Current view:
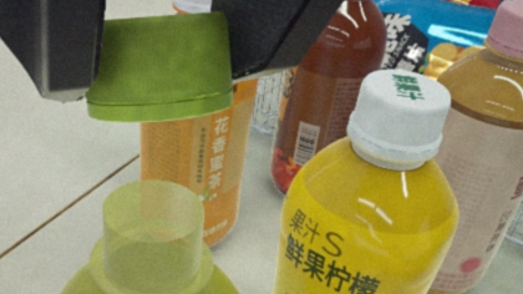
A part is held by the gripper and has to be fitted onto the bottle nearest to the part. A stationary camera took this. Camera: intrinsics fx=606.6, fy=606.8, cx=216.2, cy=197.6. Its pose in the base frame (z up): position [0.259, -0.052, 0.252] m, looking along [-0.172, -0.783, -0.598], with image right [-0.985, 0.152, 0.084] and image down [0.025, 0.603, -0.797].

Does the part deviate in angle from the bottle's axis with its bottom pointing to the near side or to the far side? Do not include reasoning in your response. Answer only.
Near side

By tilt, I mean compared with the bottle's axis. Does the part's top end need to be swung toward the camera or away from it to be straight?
The top end needs to be swung toward the camera.

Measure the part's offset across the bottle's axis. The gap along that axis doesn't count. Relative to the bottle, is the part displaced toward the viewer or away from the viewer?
Toward the viewer

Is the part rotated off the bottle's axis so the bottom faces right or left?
Right

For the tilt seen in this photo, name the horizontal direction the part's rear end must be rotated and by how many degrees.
Right, 7.3°

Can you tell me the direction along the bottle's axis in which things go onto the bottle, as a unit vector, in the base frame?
[0.00, 0.00, -1.00]

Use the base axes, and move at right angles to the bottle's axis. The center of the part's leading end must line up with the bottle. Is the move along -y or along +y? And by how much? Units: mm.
-y, 5 mm

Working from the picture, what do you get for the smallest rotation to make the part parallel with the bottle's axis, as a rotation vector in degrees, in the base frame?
[-21, -6, 0]
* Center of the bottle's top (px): [153, 208]
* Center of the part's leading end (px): [161, 109]
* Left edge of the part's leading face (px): [88, 115]
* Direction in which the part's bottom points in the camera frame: [0.07, 0.95, 0.29]
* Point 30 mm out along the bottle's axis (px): [156, 95]
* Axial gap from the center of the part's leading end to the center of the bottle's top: 29 mm
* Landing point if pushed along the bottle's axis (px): [157, 220]
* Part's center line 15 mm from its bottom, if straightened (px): [163, 39]
